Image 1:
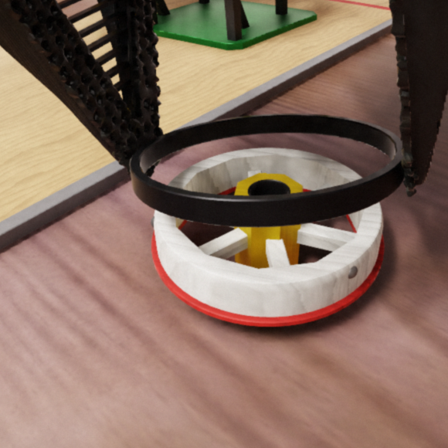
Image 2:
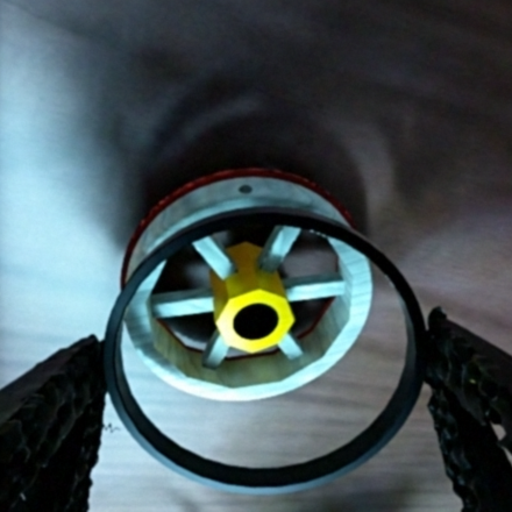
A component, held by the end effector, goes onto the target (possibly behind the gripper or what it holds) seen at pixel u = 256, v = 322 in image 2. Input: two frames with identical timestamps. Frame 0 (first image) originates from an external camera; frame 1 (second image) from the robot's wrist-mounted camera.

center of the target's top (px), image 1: [269, 191]
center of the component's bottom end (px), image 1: [268, 167]
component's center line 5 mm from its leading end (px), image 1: [267, 149]
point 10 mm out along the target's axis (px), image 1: [269, 160]
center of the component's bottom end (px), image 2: [264, 354]
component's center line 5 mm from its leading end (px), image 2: [265, 367]
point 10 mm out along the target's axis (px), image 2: [263, 350]
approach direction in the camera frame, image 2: [-0.15, -0.45, 0.88]
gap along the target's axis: 9.2 mm
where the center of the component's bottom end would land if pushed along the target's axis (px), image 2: [258, 329]
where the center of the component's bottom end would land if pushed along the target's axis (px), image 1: [267, 195]
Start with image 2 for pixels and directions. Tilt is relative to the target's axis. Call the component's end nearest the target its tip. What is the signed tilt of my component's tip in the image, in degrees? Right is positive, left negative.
5°
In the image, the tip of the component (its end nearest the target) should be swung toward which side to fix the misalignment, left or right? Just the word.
left
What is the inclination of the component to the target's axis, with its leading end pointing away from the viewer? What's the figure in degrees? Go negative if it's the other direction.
11
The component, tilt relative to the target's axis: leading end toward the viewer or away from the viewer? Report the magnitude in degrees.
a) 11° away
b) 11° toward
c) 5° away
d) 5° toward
a
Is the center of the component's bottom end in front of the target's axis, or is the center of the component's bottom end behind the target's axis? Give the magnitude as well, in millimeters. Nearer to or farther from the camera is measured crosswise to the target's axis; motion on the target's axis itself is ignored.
behind, 2.2 mm
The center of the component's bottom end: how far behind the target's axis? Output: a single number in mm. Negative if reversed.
2.2
